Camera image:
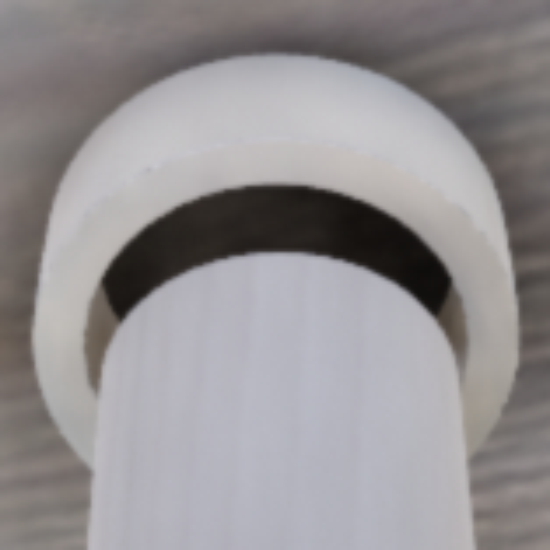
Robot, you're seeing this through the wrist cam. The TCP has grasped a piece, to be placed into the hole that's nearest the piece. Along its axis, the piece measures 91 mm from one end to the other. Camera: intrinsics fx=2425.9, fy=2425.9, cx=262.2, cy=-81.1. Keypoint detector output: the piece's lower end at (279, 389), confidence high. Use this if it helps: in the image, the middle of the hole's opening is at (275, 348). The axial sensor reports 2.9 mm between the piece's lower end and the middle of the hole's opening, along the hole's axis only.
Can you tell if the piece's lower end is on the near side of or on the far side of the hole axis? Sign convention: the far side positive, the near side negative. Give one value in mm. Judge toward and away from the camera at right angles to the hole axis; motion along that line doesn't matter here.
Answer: 2

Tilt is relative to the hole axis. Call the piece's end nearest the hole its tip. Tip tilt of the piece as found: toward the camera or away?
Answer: As found, the tip is tilted 7° toward the camera.

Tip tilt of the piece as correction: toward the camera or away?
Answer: As correction, the tip should be tilted 7° away from the camera.
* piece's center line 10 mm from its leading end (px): (279, 475)
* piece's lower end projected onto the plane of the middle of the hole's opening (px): (279, 369)
